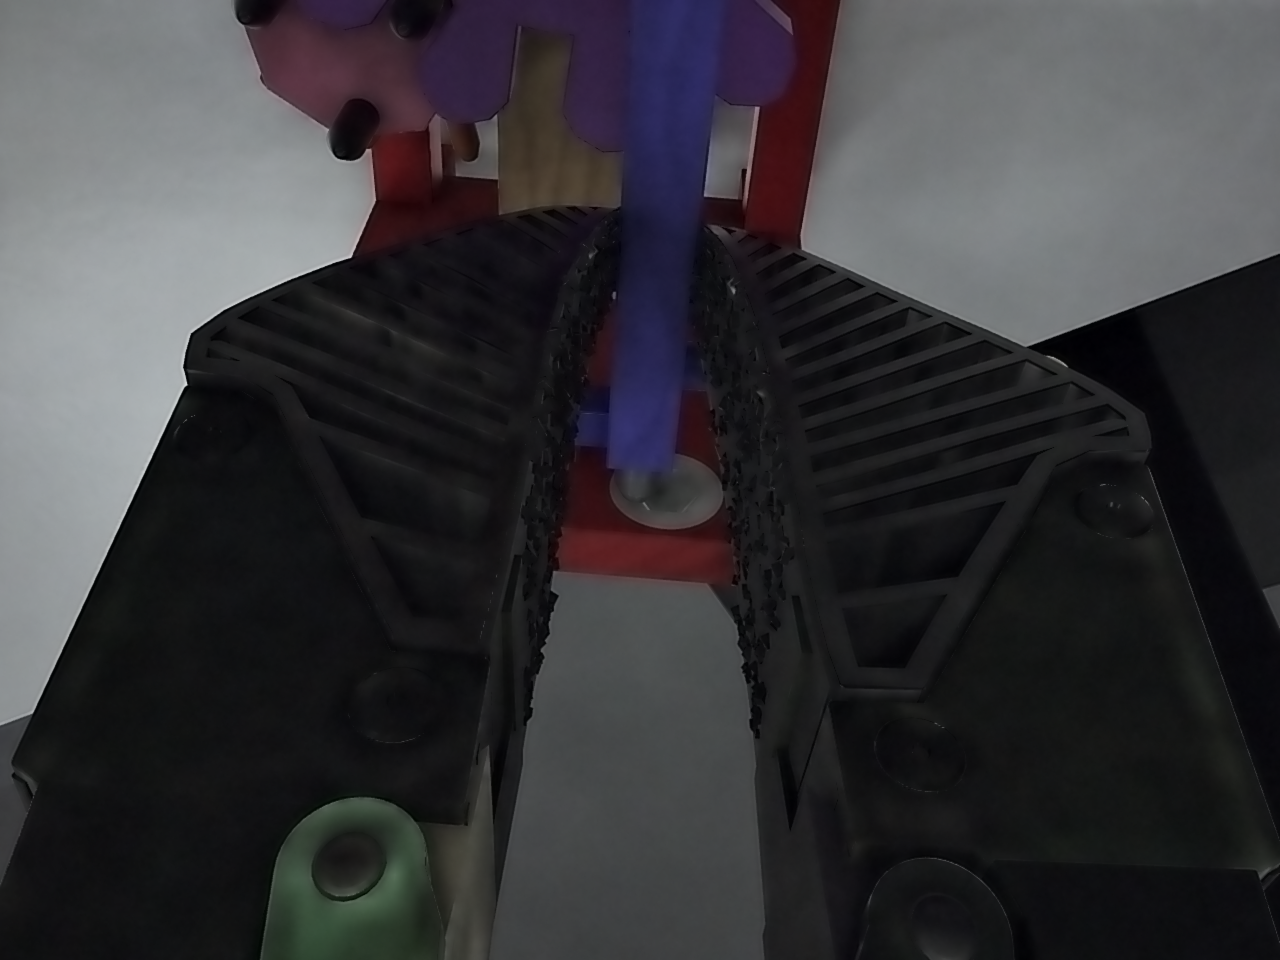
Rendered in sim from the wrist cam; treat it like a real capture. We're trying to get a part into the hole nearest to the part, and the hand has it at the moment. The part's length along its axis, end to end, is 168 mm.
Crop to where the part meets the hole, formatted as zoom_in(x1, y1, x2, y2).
zoom_in(500, 250, 840, 590)
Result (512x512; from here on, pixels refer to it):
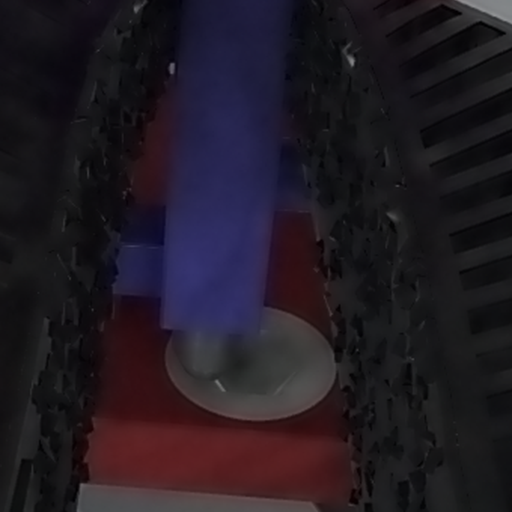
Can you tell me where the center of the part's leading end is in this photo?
(206, 364)
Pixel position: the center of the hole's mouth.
(250, 363)
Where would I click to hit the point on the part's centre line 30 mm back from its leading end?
(229, 87)
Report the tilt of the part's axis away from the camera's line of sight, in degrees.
42°
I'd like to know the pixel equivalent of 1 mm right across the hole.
11.5
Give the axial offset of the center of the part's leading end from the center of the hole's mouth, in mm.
3.3 mm
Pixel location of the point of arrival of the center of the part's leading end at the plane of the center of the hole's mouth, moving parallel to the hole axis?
(203, 393)
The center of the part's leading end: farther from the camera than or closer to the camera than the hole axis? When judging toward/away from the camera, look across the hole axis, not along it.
closer
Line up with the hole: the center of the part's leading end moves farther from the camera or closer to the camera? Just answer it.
farther
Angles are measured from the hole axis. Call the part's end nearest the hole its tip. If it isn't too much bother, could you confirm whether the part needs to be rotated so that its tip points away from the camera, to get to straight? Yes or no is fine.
No
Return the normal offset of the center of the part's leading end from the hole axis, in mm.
5.8 mm
